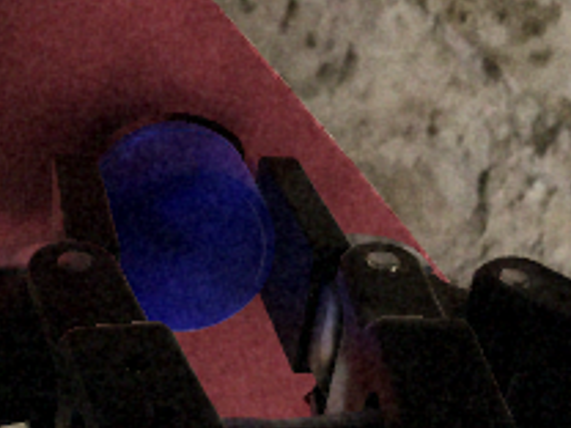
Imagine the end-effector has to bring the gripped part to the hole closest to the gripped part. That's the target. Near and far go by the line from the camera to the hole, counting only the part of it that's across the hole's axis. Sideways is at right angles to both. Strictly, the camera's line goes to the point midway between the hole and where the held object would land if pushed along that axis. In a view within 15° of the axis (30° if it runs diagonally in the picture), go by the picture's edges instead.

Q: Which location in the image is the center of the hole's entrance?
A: [169, 201]
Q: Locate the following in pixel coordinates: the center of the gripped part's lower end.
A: [168, 199]
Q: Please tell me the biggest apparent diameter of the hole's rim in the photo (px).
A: 187 px
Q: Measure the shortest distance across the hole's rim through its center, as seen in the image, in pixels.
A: 166 px
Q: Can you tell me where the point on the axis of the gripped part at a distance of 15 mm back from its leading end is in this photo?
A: [181, 237]
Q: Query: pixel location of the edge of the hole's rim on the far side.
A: [194, 277]
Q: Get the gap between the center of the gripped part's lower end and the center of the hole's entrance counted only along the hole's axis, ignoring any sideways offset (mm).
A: 3.0 mm
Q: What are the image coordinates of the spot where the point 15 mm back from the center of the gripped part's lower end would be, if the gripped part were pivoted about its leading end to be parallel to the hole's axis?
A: [180, 237]
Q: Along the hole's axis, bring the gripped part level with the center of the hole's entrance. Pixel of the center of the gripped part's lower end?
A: [165, 192]
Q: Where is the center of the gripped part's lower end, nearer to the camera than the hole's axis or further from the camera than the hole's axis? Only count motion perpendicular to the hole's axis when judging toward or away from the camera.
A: nearer
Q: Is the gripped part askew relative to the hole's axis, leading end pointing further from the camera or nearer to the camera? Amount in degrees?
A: nearer, 1°
